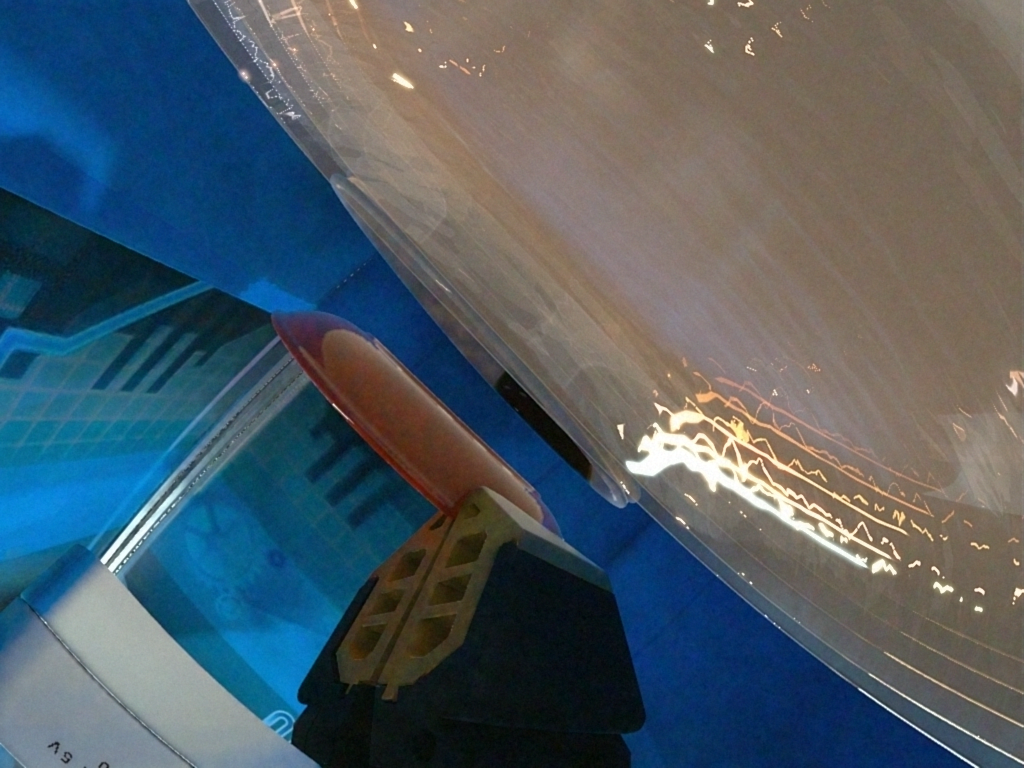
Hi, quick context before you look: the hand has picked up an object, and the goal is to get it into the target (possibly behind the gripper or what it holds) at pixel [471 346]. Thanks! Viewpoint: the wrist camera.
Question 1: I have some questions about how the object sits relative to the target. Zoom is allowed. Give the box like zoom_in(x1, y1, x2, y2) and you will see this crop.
zoom_in(230, 90, 760, 620)
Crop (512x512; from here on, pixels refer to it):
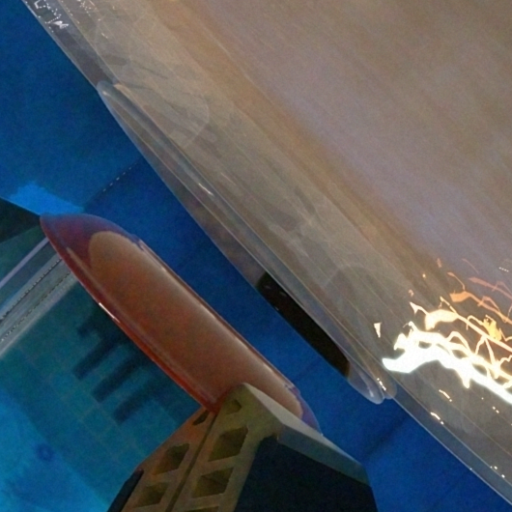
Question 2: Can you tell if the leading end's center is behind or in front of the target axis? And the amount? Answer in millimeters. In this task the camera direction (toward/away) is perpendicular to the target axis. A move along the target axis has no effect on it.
Unclear from this view: somewhere between 1.0 mm in front and 19.0 mm behind. A closer look or another angle would help.
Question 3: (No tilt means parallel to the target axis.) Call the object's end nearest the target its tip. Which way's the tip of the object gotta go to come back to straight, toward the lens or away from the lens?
Toward
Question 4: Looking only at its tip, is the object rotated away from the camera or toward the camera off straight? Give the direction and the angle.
Away from the camera, 3°
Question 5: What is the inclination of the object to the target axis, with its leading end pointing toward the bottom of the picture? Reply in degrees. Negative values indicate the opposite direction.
-4
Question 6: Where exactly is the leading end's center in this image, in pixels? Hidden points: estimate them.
[216, 313]
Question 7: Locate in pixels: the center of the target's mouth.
[233, 247]
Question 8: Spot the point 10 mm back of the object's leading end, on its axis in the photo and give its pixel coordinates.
[199, 331]
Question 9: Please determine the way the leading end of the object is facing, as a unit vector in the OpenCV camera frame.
[0.68, -0.72, 0.12]
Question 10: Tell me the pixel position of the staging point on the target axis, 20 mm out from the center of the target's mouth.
[192, 283]
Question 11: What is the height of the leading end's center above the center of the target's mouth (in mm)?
21.4
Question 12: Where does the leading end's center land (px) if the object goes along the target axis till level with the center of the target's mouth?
[256, 277]
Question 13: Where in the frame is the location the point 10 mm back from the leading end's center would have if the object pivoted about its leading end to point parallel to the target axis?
[197, 330]
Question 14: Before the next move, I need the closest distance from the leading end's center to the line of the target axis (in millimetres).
21.4
